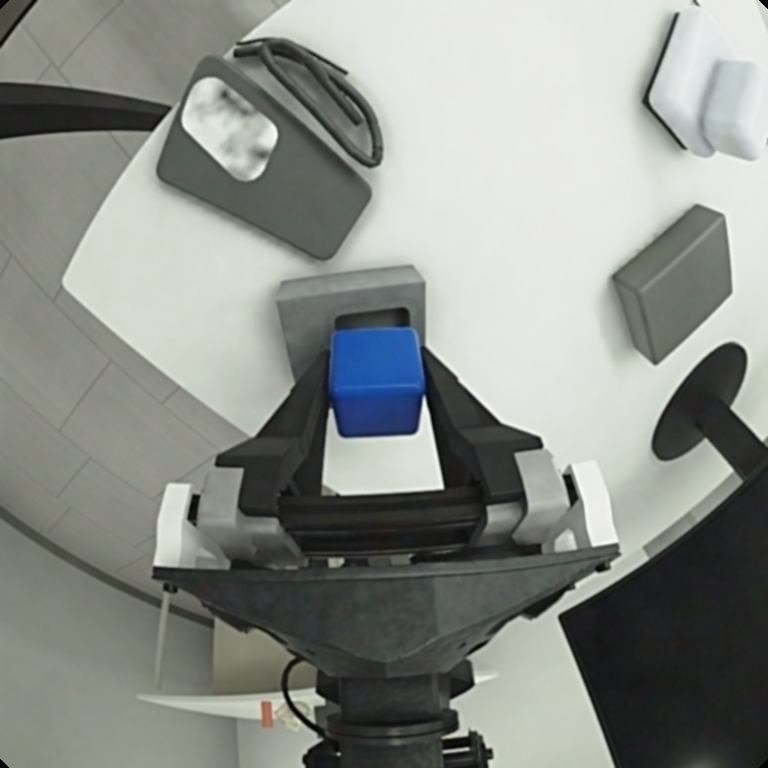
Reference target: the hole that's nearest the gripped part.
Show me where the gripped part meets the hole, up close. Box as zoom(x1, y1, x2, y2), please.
zoom(280, 230, 490, 440)
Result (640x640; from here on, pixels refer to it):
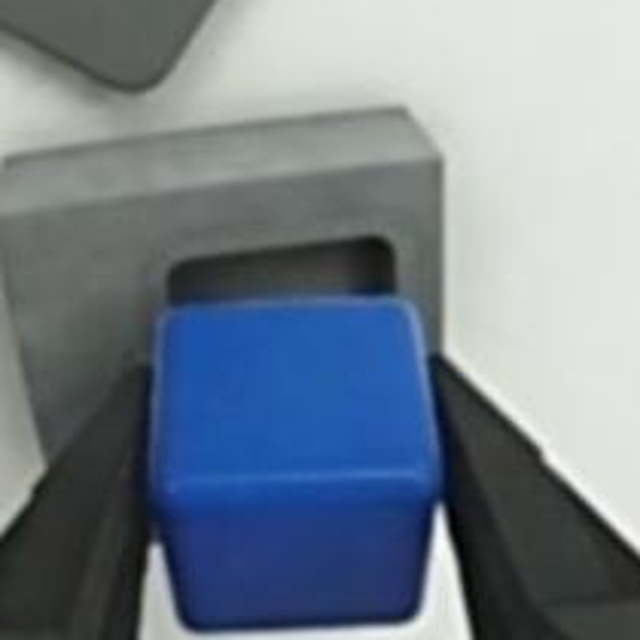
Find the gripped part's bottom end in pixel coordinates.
(289, 379)
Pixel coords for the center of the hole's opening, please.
(287, 347)
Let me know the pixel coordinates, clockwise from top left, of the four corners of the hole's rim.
(162, 261), (395, 232), (399, 424), (189, 454)
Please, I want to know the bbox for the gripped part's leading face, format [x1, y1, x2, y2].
[164, 290, 408, 456]
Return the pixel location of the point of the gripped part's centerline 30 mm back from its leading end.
(296, 521)
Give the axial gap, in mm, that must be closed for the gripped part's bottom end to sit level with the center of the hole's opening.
18.1 mm
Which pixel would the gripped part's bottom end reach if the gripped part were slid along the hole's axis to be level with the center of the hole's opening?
(274, 328)
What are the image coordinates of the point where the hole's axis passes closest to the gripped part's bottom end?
(303, 399)
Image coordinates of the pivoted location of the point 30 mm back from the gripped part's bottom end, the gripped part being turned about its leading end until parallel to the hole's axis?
(318, 483)
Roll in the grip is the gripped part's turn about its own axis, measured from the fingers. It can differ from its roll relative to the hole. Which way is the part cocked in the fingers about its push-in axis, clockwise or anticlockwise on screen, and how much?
clockwise, 2°
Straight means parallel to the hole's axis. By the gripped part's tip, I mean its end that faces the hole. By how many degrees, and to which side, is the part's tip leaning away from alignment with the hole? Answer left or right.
9 degrees, right
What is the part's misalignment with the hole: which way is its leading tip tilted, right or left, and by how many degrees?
Right, 9 degrees
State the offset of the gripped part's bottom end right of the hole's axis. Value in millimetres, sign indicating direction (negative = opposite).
-1.3
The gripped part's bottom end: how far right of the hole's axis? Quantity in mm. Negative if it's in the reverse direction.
-1.3
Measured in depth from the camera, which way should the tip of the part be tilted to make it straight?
Away from the camera
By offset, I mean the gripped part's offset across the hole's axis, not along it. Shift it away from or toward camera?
Away
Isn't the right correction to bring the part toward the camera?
No
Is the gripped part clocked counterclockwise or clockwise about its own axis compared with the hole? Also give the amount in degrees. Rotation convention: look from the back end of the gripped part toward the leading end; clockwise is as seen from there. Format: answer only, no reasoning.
Clockwise, 1 deg
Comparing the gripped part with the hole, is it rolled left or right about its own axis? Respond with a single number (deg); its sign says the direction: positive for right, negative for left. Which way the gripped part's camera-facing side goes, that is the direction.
+1
